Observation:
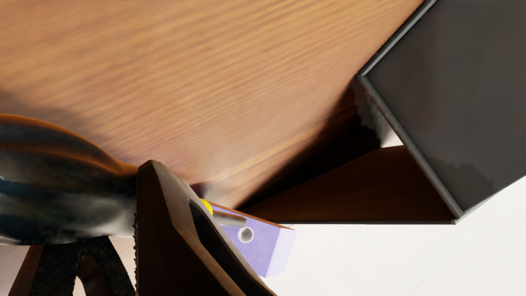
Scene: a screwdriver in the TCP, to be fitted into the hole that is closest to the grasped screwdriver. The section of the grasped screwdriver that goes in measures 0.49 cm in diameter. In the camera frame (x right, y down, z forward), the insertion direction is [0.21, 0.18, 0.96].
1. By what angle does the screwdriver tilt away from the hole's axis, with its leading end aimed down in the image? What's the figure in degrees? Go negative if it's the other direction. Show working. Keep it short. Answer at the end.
Leading end at (244, 223)
50 mm back along its center line: (194, 213)
If it were straight, that would be at (206, 217)
The difference has a component of 3.6 px up in the image
At about 3.19 px/mm, that's 3.6 / 3.19 = 1.1 mm
Its back end leans asin(1.1 / 50) = 1° that way, so its leading end points down in the image
So: 1

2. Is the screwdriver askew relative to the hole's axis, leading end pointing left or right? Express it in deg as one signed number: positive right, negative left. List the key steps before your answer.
Leading end at (244, 223)
50 mm back along its center line: (194, 213)
If it were straight, that would be at (206, 217)
The difference has a component of 12.4 px left
At about 3.02 px/mm, that's 12.4 / 3.02 = 4.1 mm
Its back end leans asin(4.1 / 50) = 5° that way, so its leading end points right
So: 5

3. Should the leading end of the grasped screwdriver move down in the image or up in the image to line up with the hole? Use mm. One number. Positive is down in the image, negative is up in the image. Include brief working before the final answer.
Leading end at (244, 223), hole at (245, 234)
Gap along the axis ≈ 20.7 mm
Pushed straight in, it lands at (256, 224)
Its miss has a component of 9.8 px up in the image
Scale that way ≈ 2.27 px/mm
Offset = 9.8 / 2.27 = 4.3 mm
So: 4.3
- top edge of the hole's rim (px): (245, 228)
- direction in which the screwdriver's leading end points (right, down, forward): [0.29, 0.20, 0.94]
